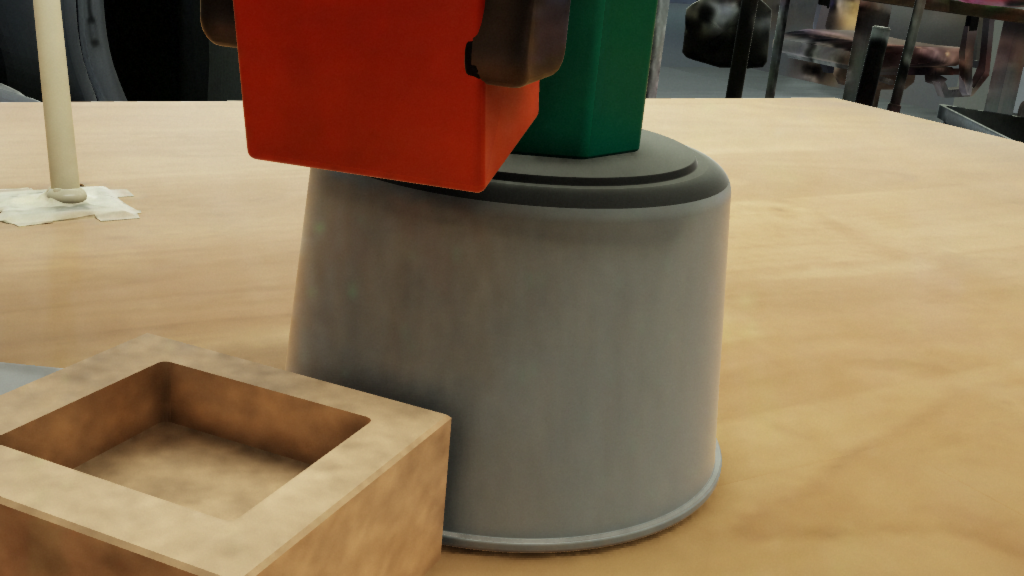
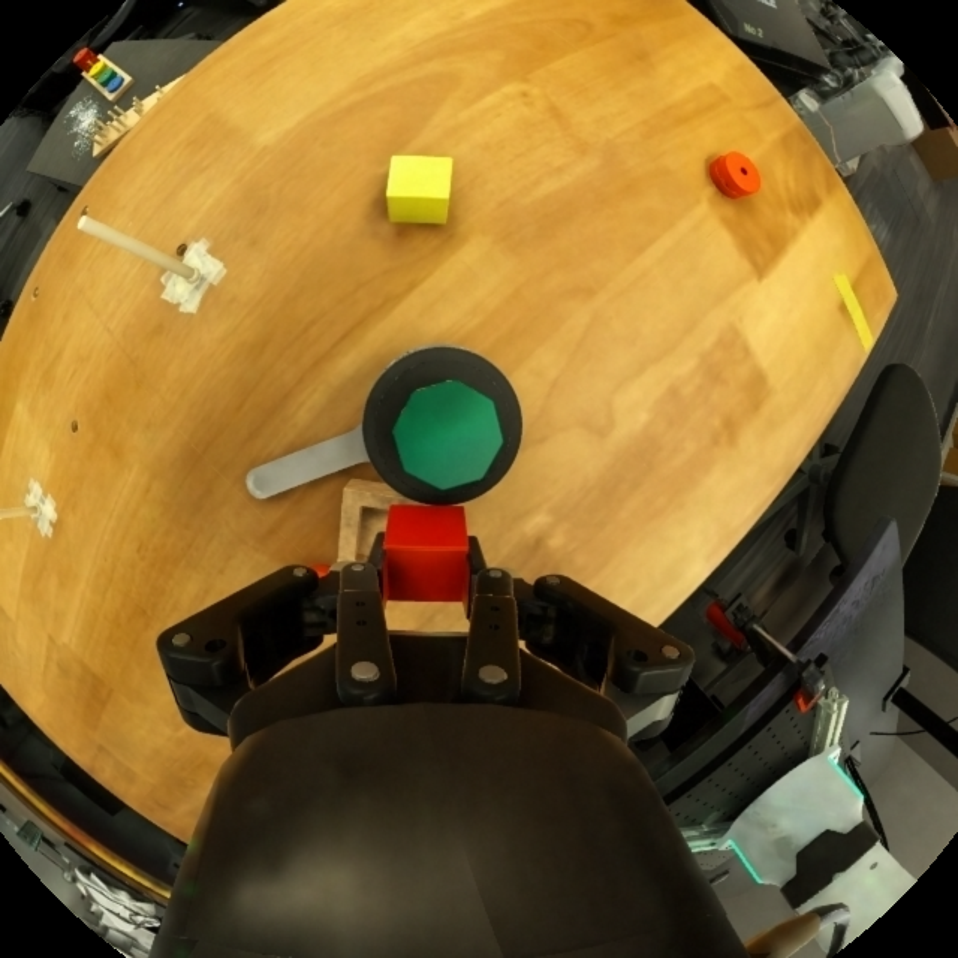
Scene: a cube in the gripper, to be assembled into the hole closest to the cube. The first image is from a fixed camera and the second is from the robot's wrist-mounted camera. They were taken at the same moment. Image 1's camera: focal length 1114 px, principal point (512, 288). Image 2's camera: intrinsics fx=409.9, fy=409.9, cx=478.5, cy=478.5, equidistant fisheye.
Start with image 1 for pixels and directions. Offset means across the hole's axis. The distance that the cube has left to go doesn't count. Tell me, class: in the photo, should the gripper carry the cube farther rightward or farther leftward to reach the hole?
It should carry it farther leftward.
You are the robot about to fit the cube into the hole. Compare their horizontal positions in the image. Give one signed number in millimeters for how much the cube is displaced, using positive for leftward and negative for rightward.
-27.4 mm
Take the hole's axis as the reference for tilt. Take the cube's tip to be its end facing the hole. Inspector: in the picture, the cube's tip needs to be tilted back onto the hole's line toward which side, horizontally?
Left
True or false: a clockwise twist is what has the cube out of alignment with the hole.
False
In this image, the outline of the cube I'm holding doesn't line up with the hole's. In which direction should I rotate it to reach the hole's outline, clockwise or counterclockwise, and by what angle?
Clockwise, 7.7°.
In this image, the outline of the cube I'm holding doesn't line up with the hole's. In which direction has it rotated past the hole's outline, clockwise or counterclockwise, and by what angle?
Counterclockwise, 7.7°.
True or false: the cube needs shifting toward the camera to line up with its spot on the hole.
True
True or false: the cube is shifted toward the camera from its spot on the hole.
False
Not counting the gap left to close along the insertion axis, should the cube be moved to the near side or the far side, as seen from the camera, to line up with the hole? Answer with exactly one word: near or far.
near
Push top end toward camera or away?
away
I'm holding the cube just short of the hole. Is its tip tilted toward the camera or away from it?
Away from the camera.
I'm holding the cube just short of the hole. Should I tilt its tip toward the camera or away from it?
Toward the camera.
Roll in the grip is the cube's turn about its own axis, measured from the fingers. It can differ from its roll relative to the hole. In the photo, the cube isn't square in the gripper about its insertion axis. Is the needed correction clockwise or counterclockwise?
Clockwise
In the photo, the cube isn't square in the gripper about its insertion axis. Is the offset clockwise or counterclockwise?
Counterclockwise
